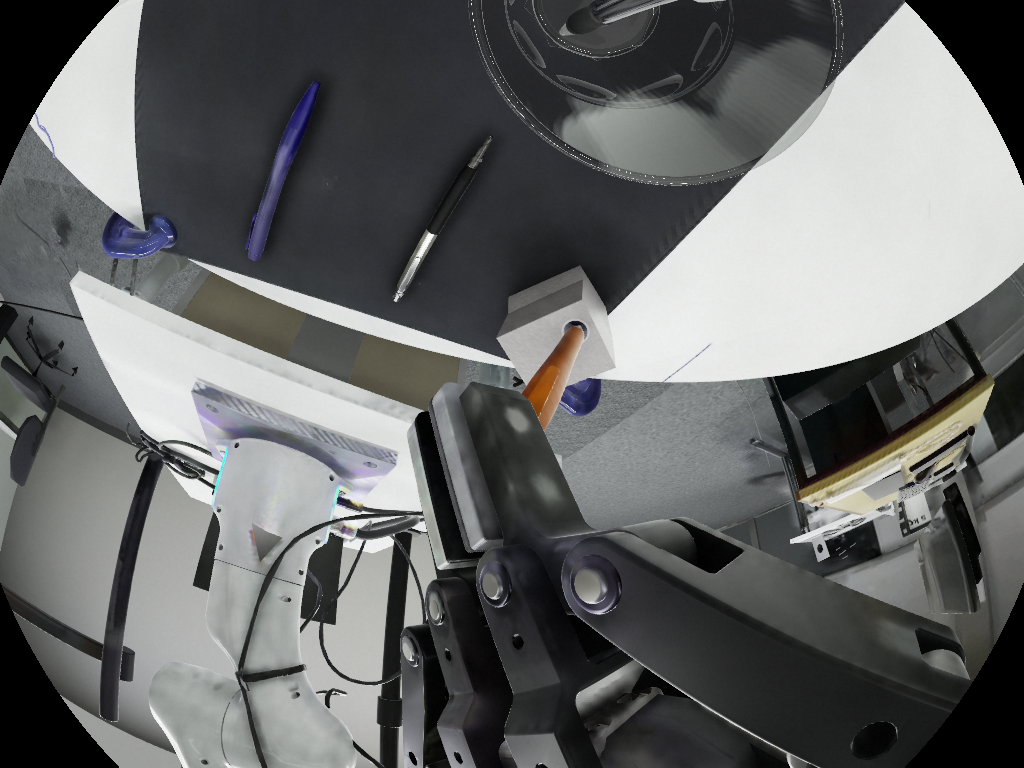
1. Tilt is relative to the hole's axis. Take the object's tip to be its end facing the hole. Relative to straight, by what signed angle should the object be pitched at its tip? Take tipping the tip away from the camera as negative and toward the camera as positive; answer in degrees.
+9.8°

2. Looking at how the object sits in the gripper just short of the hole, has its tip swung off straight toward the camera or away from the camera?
Its tip has swung 9.8° away from the camera.

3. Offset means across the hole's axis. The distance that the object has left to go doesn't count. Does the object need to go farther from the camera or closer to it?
Farther from the camera, by 3.7 mm.

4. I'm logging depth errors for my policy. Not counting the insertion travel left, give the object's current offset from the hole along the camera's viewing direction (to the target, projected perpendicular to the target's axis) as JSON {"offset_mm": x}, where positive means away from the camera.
{"offset_mm": -3.7}

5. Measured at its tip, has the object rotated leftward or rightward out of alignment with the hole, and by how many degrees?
Rightward, 6.8°

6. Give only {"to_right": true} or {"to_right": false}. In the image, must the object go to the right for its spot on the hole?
{"to_right": false}

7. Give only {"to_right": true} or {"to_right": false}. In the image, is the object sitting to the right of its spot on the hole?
{"to_right": true}
